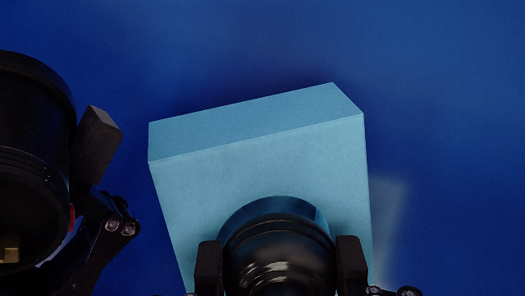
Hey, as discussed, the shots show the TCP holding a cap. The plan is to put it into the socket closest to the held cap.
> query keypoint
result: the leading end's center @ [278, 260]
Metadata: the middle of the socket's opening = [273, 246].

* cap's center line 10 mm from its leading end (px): [280, 279]
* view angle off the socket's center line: 39°
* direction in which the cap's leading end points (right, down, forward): [-0.02, -0.45, 0.89]
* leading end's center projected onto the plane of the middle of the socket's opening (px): [274, 246]
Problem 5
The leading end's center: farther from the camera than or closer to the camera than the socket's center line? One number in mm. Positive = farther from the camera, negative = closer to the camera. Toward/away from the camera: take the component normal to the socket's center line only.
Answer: 0
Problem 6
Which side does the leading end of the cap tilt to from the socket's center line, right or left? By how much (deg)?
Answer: 10° right
